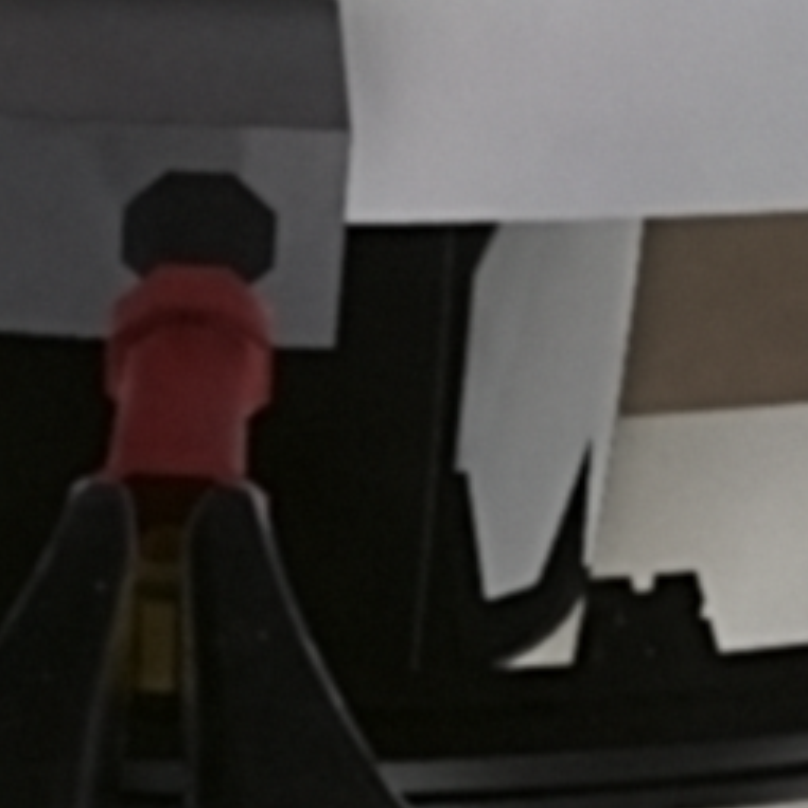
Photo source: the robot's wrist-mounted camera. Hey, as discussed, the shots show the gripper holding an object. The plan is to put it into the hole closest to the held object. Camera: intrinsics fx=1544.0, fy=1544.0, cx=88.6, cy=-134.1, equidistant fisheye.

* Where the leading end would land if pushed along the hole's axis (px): [202, 216]
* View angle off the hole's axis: 32 degrees
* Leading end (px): [192, 327]
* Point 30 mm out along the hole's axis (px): [186, 368]
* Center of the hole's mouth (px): [198, 238]
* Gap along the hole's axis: 26 mm
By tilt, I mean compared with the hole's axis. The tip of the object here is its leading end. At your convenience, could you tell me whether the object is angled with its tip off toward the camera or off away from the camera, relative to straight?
Away
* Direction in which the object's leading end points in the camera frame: [0.12, -0.29, 0.95]
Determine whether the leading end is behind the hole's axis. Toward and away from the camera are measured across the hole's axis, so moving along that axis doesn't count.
No
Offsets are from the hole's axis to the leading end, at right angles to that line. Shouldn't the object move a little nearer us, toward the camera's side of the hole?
No
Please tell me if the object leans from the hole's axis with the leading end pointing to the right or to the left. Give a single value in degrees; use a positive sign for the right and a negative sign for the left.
0
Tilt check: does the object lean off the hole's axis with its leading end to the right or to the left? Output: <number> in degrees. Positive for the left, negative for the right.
0
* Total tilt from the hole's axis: 2 degrees
